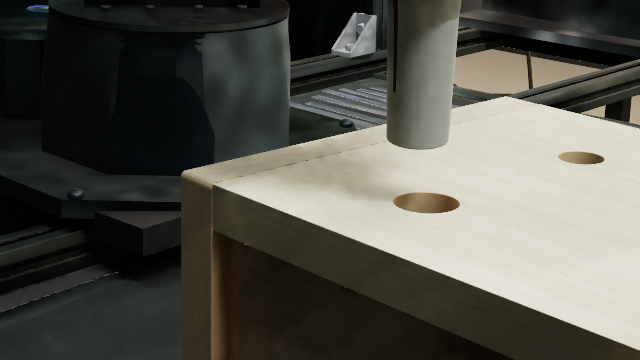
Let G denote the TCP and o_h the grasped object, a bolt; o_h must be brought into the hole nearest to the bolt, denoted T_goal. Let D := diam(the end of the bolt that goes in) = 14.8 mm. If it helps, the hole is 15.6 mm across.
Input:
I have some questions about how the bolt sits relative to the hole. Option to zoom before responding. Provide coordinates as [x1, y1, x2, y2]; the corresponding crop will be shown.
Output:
[260, 0, 580, 320]
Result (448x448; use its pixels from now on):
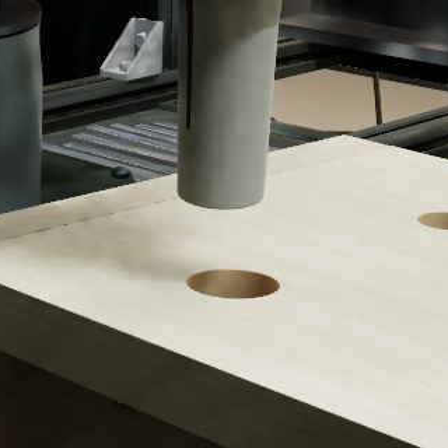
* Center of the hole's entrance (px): [233, 283]
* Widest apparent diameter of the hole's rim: 93 px
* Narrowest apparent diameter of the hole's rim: 29 px
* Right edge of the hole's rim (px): [279, 285]
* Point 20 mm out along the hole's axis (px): [238, 168]
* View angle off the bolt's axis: 70°

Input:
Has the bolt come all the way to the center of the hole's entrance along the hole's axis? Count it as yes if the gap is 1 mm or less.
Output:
No
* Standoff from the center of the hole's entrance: 15 mm
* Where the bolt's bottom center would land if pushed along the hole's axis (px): [216, 283]
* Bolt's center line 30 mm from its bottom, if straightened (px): [227, 14]

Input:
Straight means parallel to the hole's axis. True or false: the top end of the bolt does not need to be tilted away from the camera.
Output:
False

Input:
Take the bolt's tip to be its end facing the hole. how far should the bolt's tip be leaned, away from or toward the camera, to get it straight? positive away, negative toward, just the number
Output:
-5°

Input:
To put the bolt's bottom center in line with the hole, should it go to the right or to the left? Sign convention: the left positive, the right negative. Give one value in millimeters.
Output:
-3

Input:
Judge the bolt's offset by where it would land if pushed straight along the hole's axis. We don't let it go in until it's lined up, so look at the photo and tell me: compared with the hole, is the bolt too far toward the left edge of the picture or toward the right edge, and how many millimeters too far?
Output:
Toward the left edge, 3 mm
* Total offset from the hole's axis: 3 mm
